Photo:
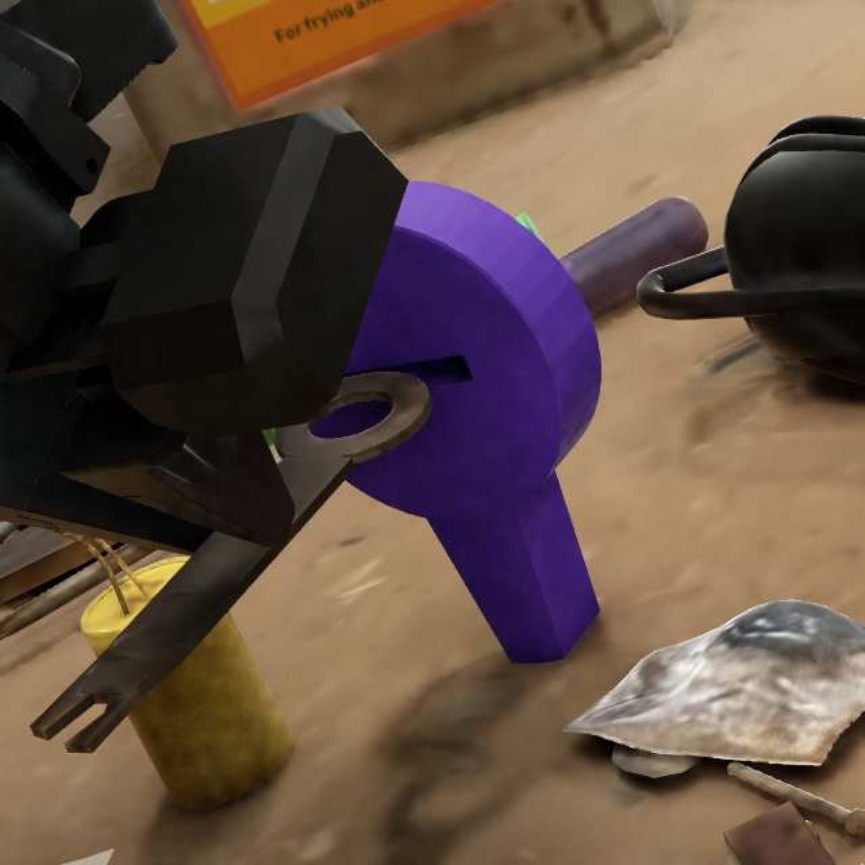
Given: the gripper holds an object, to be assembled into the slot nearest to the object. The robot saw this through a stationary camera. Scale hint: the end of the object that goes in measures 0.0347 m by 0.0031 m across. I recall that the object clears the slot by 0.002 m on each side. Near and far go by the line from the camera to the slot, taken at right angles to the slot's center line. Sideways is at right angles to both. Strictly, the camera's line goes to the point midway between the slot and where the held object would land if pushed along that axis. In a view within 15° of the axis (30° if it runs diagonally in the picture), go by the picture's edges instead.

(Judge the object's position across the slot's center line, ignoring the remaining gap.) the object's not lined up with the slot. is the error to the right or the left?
to the left
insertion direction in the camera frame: [0.47, -0.52, 0.71]

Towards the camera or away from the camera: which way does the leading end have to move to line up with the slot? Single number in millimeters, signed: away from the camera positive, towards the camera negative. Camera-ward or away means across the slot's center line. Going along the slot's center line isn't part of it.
-3

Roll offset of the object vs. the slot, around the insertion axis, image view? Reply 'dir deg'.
cw 9

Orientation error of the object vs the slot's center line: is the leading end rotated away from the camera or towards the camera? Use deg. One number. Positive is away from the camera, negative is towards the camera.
-1
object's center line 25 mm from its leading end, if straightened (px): (340, 428)
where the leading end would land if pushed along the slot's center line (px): (392, 375)
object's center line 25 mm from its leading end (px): (340, 431)
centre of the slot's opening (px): (405, 377)

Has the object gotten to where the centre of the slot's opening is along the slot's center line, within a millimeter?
yes
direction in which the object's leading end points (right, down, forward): [0.47, -0.54, 0.70]
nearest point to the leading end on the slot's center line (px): (404, 378)
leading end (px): (391, 376)

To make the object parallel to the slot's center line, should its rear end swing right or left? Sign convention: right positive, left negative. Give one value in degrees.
-1

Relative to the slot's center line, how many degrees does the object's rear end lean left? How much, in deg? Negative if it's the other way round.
-1

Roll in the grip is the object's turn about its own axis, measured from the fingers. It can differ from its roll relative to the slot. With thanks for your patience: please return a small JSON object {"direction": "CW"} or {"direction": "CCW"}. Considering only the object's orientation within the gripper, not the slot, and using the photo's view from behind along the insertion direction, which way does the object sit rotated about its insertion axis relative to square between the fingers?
{"direction": "CW"}

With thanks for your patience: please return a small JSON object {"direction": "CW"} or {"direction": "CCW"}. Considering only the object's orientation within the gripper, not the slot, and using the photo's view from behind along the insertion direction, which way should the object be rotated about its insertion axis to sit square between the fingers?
{"direction": "CCW"}
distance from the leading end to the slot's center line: 4 mm
